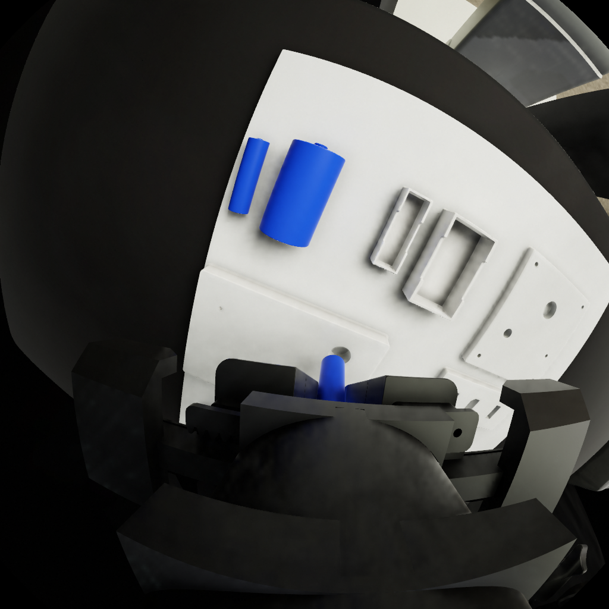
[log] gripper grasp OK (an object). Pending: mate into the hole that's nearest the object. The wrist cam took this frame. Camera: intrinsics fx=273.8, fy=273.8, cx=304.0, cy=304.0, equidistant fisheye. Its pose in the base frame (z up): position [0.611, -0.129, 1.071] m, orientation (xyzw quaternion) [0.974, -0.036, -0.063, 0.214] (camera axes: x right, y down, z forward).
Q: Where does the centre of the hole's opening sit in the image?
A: (339, 355)
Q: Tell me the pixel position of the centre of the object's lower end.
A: (332, 364)
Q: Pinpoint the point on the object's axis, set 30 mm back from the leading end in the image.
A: (331, 393)
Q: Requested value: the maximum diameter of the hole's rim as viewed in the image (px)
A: 22 px
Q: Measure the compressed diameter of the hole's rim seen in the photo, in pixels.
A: 18 px
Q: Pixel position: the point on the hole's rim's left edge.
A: (328, 355)
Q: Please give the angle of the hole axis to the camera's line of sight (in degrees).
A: 36 degrees
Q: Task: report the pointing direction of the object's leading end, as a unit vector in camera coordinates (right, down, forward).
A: [0.12, -0.38, 0.92]
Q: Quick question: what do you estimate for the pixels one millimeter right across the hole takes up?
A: 1.3
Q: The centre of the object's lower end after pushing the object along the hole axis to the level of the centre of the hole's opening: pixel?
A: (333, 346)
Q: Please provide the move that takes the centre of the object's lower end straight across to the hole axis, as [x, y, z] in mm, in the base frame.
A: [4.3, -8.8, 0.0]
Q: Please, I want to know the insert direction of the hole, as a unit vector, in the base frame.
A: [0.00, 0.00, -1.00]
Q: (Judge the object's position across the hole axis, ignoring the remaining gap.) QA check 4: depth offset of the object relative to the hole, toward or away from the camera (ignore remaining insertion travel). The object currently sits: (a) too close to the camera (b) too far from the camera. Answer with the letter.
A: a
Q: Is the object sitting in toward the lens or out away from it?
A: in
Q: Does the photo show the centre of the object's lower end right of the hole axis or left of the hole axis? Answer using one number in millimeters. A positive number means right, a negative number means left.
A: -5
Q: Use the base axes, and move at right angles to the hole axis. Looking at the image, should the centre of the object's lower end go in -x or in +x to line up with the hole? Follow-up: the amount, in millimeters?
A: +x, 4 mm
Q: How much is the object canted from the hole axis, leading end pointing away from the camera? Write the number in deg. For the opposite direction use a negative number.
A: 2
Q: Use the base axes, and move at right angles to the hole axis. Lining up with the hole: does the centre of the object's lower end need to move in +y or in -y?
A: -y
